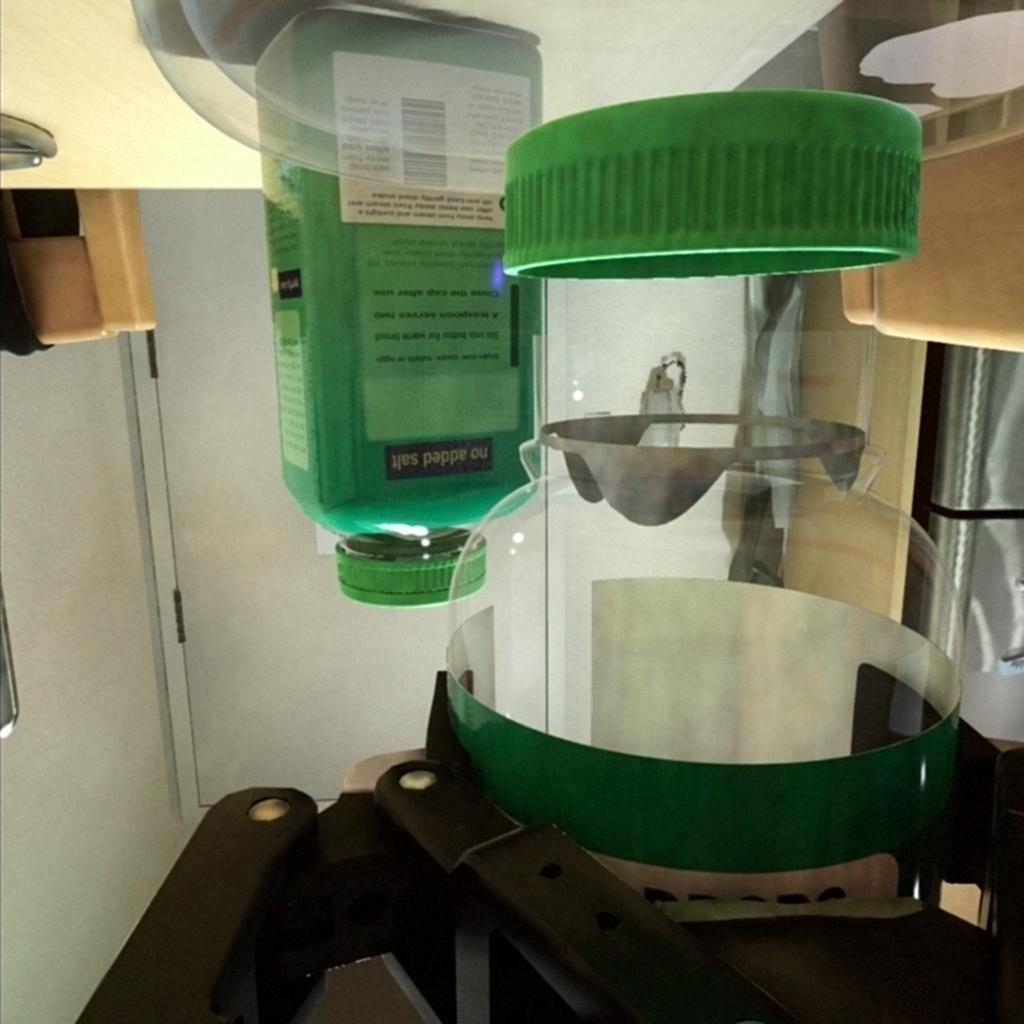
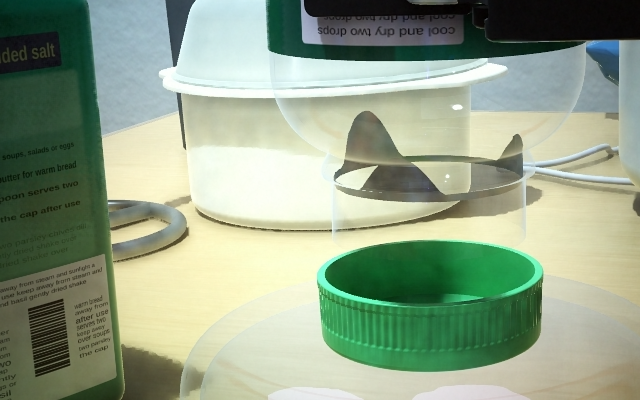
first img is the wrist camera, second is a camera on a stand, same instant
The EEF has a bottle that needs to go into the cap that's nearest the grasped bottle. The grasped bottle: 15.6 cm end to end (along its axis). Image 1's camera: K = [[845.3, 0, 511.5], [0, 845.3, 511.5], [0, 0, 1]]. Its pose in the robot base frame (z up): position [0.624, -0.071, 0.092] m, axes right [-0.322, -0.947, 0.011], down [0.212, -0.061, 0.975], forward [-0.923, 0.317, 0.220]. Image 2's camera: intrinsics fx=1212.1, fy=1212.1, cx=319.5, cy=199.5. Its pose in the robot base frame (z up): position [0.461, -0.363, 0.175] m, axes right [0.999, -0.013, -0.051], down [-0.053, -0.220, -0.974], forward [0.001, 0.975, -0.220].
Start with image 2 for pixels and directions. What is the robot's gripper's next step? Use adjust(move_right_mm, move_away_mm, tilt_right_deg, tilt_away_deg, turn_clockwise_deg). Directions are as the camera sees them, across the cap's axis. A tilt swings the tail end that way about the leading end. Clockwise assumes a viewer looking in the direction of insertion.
adjust(-0.2, 0.1, -1, 0, 0)
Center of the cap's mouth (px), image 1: [700, 264]
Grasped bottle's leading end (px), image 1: [698, 332]
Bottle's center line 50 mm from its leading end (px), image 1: [689, 642]
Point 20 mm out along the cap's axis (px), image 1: [695, 397]
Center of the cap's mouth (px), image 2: [428, 271]
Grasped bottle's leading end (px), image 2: [428, 234]
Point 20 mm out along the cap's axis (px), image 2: [426, 197]
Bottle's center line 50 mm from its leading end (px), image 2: [425, 43]
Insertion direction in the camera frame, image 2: [0.05, 0.97, 0.22]
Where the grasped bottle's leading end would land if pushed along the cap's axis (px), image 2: [429, 271]
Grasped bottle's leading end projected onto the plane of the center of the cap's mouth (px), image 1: [700, 264]
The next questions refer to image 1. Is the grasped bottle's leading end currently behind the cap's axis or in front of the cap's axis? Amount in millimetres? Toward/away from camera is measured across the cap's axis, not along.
In front, 0.2 mm
